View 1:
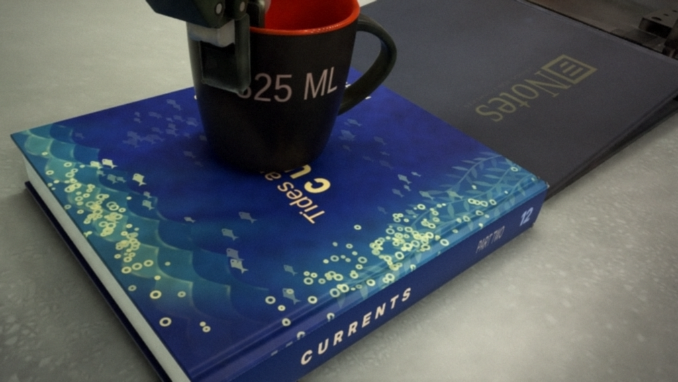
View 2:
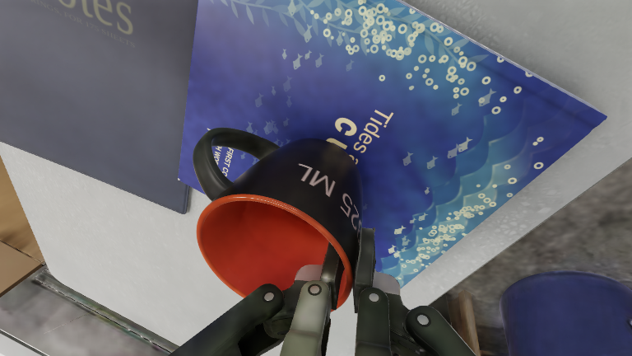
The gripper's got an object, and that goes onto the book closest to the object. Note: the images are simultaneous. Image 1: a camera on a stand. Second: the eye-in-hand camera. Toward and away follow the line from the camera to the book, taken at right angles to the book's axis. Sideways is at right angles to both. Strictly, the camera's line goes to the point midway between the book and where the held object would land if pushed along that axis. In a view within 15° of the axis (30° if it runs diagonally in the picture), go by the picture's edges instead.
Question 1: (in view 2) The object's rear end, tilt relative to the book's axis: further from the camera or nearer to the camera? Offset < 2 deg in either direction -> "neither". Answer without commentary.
neither
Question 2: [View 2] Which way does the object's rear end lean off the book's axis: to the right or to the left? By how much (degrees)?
0 deg
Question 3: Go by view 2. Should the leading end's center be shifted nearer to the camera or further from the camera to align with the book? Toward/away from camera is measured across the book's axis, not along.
Nearer
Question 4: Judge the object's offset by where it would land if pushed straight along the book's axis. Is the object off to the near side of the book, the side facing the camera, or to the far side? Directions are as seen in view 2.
far
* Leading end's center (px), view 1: x=267, y=137
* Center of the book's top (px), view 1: x=286, y=158
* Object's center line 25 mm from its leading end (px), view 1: x=269, y=100
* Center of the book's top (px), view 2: x=327, y=158
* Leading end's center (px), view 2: x=316, y=179
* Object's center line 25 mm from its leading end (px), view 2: x=305, y=198
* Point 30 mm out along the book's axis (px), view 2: x=315, y=180
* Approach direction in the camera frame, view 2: [0.29, -0.53, 0.79]
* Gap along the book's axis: 4.6 mm
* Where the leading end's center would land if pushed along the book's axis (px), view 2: x=317, y=176
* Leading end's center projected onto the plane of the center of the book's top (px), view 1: x=267, y=144
